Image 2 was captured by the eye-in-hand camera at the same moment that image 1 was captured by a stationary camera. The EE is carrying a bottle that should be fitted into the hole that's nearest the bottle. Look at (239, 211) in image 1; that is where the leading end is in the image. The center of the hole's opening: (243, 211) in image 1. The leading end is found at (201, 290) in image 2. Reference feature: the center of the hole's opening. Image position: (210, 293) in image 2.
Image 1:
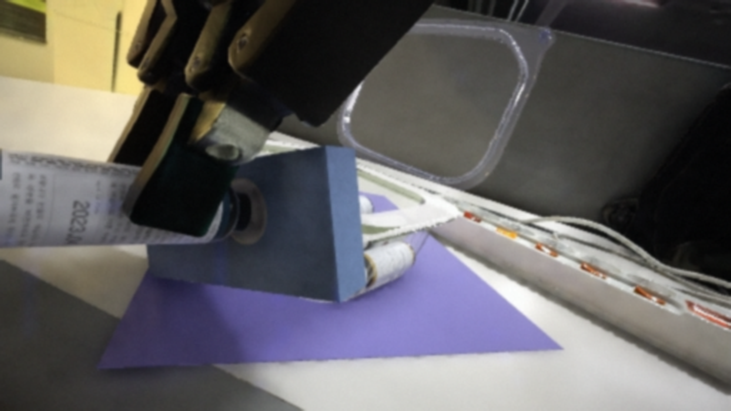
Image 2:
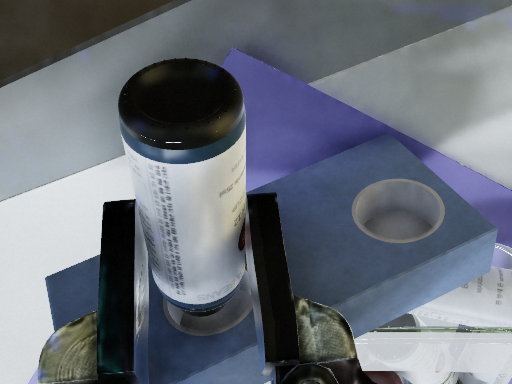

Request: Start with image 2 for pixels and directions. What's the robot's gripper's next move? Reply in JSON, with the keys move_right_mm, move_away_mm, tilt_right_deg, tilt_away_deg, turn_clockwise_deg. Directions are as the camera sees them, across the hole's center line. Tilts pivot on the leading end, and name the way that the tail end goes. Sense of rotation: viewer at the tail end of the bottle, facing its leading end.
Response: {"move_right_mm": 1.9, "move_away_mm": 0.4, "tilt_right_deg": -8, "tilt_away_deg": 10, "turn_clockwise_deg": 0}
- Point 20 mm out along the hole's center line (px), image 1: (196, 218)
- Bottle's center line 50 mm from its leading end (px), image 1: (71, 201)
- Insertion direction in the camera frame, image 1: [0.49, -0.10, 0.87]
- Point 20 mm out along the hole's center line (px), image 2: (193, 247)
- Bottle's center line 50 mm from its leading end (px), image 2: (188, 167)
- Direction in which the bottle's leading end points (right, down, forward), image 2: [-0.02, 0.65, 0.76]
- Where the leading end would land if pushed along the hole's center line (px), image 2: (204, 297)
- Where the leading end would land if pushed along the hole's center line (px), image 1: (246, 210)
